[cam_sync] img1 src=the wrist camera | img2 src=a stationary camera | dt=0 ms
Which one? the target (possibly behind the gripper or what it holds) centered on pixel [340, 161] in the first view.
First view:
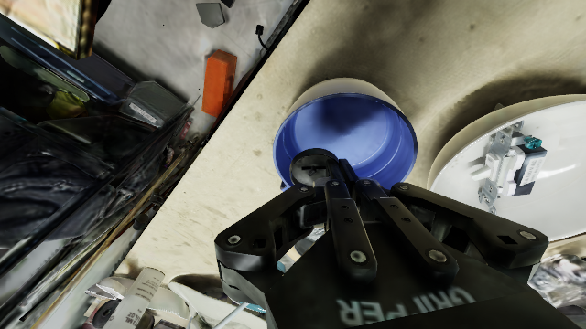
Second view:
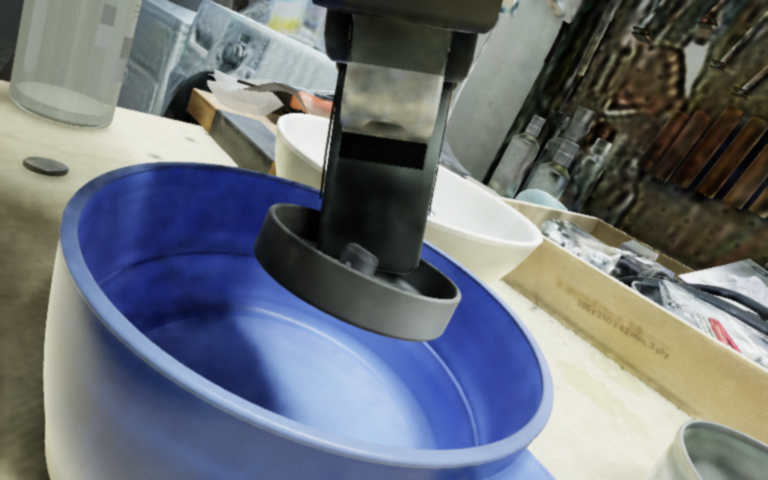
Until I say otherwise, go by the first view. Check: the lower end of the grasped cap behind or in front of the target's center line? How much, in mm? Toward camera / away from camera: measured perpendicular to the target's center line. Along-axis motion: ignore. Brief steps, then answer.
The first view: leading end at (314, 167), target at (340, 161)
The second view: leading end at (350, 286), target at (338, 265)
Let g be the gap along the axis, d the offset away from the first view's camera, and s the offset to the right in the first view
s ≈ -19.9 mm
In the first view it looks 3.8 mm out along the axis: 0.61 g + 0.79 d + 0.07 s = 3.8
In the second view it looks -2.7 mm out along the axis: 0.92 g + 0.03 d + 0.4 s = -2.7
Solving: g = 5.6 mm, d = 2.2 mm
Final answer: Behind, 2.2 mm
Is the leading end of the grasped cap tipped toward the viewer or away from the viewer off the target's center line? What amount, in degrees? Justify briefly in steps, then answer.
Leading end at (314, 167)
10 mm back along its center line: (315, 176)
If it were straight, that would be at (313, 176)
The difference has a component of 0.2 px away from the viewer
At about 1.01 px/mm, that's 0.2 / 1.01 = 0.2 mm
Its tail end leans asin(0.2 / 10) = 1° that way, so its leading end points toward the viewer
Final answer: Toward, 1°
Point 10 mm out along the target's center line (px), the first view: (341, 169)
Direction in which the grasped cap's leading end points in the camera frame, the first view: [-0.01, -0.64, 0.77]
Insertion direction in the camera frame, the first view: [0.13, -0.63, 0.77]
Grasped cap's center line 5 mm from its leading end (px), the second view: (361, 262)
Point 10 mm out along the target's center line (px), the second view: (355, 227)
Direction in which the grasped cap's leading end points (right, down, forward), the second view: [-0.43, 0.89, 0.17]
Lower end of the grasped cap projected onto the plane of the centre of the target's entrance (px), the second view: (338, 310)
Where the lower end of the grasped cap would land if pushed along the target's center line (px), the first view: (314, 163)
